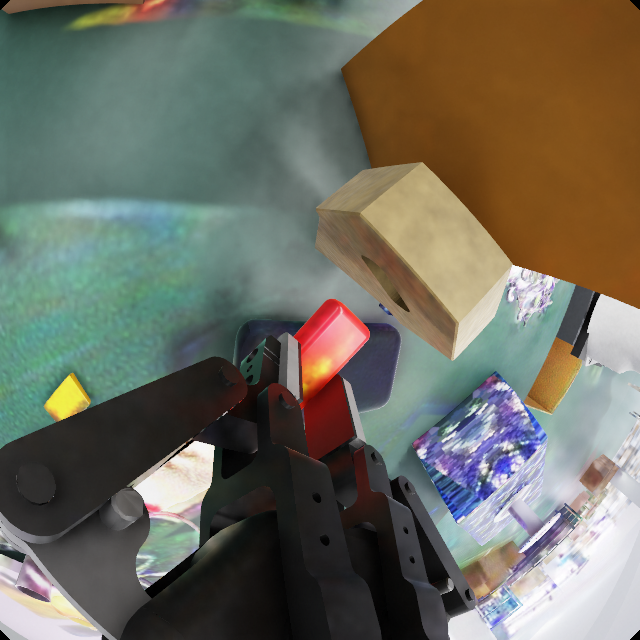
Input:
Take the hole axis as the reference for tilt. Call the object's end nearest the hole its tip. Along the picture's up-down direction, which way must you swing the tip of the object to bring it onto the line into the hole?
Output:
Downward
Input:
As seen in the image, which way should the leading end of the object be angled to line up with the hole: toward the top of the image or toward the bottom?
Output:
bottom
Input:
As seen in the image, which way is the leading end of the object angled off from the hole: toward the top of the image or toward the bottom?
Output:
top
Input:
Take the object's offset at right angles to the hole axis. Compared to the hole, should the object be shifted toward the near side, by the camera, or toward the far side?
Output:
Toward the near side, 4 mm.
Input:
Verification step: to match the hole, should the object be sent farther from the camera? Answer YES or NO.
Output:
NO
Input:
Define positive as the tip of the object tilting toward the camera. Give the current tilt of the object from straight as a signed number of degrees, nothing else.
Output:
3
